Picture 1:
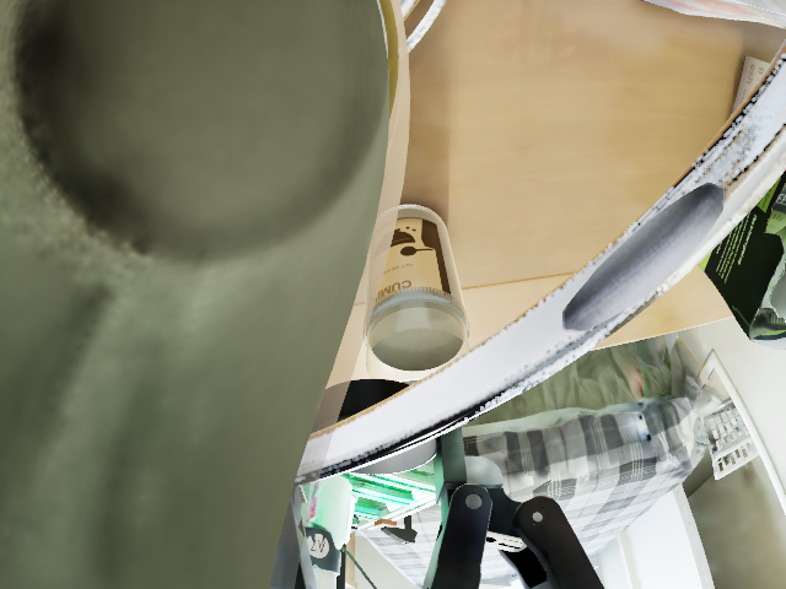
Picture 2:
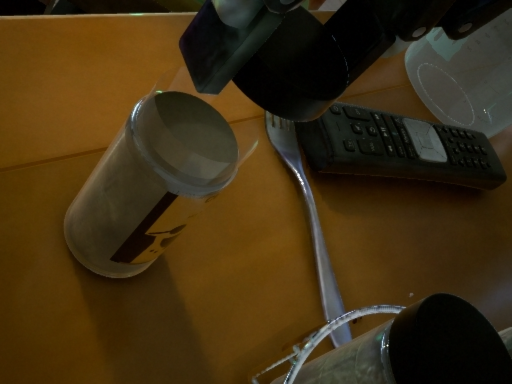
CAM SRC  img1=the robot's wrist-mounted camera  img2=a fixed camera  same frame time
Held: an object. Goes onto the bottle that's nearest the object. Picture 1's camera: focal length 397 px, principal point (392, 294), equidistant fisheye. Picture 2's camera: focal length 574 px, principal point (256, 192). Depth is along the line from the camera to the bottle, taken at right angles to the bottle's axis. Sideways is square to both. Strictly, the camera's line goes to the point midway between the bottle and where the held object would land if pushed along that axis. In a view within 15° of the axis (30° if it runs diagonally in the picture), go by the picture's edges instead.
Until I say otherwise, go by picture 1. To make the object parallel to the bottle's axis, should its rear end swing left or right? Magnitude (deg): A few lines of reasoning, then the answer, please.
Leading end at (374, 417)
10 mm back along its center line: (373, 442)
If it were straight, that would be at (373, 442)
The difference has a component of 0.0 px left
At about 3.0 px/mm, that's 0.0 / 3.0 = 0.0 mm
Its rear end leans asin(0.0 / 10) = 0° that way
So: 0°
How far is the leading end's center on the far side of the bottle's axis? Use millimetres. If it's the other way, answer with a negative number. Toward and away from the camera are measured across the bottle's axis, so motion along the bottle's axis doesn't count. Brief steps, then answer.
Picture 1: leading end at (374, 417), bottle at (417, 342)
Picture 2: leading end at (273, 66), bottle at (192, 133)
Let g be the gap along the axis, d the offset away from picture 1's camera, and s the offset to the right in picture 1
s ≈ -16.7 mm
In picture 1 it looks 25.3 mm out along the axis: 0.73 g + 0.68 d + 0.05 s = 25.3
In picture 2 it looks 6.9 mm across the axis (right is positive): -0.8 d - 0.6 s = 6.9
Solving: g = 32.2 mm, d = 3.9 mm
So: +3.9
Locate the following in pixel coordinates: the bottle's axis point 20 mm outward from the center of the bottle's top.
(420, 382)
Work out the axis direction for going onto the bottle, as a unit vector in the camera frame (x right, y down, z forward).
[-0.02, -0.64, 0.76]
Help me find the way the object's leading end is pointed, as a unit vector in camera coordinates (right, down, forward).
[-0.02, -0.64, 0.77]
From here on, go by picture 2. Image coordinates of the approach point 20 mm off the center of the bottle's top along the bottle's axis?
(221, 98)
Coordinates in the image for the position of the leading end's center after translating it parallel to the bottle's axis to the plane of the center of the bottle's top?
(225, 123)
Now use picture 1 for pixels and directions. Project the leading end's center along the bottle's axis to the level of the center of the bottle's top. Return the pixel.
(375, 350)
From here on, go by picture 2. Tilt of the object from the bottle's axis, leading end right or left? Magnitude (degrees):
1° left
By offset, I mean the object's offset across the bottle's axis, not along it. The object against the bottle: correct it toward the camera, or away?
toward the camera
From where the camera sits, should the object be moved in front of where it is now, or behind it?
in front
